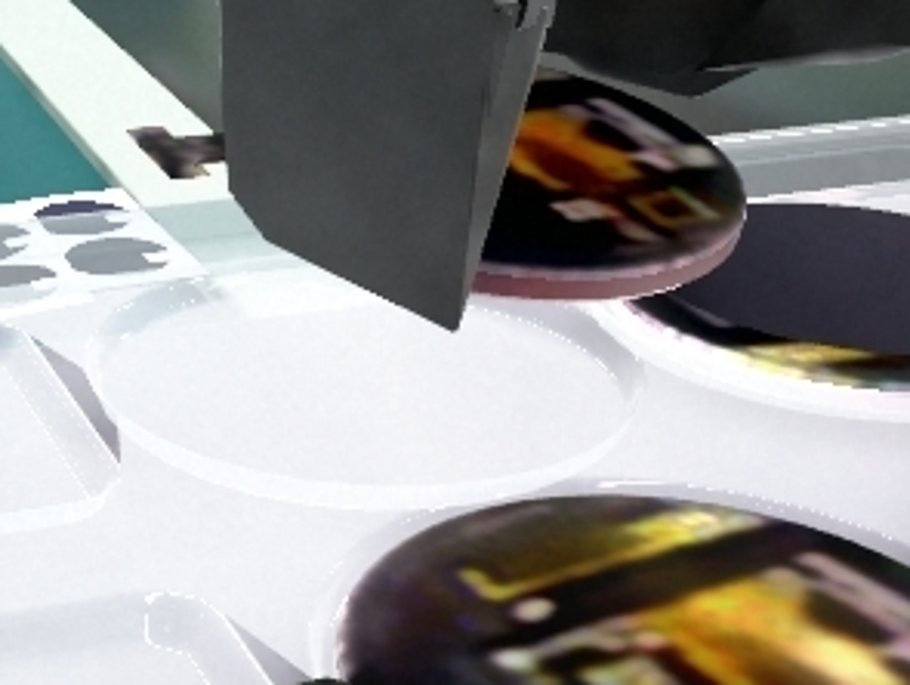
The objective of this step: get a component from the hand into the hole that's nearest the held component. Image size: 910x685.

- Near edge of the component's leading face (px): (473, 298)
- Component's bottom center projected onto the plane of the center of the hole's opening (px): (465, 316)
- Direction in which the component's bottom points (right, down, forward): [-0.09, 0.76, 0.65]
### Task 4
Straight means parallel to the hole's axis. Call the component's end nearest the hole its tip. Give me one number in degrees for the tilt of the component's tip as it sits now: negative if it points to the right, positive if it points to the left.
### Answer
+6°
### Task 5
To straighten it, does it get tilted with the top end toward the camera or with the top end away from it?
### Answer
Top away
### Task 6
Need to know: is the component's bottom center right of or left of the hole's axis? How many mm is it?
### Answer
Right, 9.1 mm
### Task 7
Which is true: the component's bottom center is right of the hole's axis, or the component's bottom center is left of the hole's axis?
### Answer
Right
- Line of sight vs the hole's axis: 67 degrees
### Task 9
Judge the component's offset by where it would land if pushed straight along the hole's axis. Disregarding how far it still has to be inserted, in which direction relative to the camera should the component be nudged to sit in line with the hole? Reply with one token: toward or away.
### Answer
toward
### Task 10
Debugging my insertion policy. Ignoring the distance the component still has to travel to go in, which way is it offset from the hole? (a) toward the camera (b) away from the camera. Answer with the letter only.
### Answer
b
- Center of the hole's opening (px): (362, 355)
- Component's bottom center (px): (481, 180)
